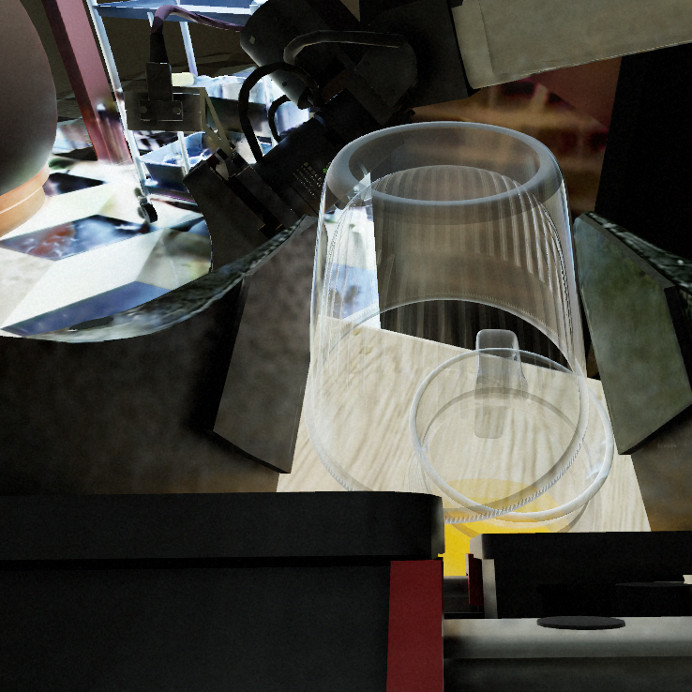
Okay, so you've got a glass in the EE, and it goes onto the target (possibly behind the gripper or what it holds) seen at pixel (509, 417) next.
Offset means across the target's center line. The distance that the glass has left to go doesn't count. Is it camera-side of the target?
Yes.
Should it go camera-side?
No.
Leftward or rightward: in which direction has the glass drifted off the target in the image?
Leftward
